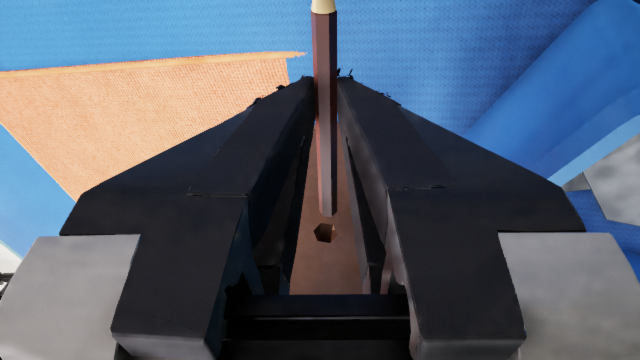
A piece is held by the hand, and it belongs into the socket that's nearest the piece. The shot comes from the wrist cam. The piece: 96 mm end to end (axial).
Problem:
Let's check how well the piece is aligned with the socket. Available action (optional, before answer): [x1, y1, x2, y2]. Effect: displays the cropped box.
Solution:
[260, 140, 380, 260]
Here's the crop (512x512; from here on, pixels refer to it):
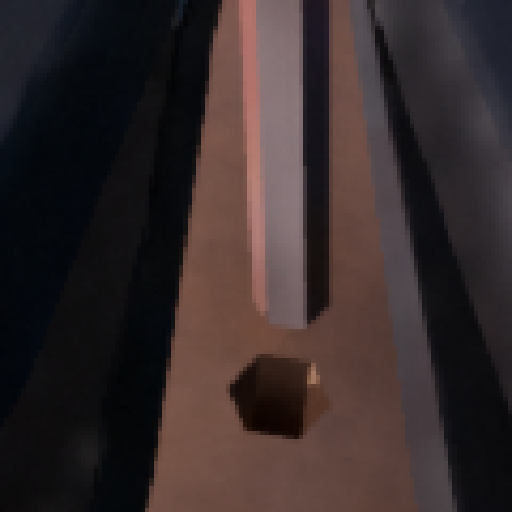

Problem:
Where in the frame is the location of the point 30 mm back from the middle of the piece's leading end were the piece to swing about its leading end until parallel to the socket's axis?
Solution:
(319, 73)

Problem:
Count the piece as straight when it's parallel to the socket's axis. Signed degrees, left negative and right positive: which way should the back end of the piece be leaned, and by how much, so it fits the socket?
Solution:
+5°

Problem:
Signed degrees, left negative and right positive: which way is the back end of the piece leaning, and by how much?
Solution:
-5°

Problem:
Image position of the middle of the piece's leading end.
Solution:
(291, 304)

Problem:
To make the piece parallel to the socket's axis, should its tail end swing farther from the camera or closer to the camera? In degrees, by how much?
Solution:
closer, 6 degrees

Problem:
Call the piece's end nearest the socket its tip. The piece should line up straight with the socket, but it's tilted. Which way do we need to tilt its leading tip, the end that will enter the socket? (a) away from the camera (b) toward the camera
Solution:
a

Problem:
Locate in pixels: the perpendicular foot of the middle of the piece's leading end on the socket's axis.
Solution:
(290, 306)

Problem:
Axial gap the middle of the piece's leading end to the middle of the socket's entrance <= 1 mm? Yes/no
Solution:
no

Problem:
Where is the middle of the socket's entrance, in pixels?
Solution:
(279, 396)

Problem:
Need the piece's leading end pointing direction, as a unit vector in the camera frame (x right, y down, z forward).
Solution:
[0.02, 0.74, 0.67]
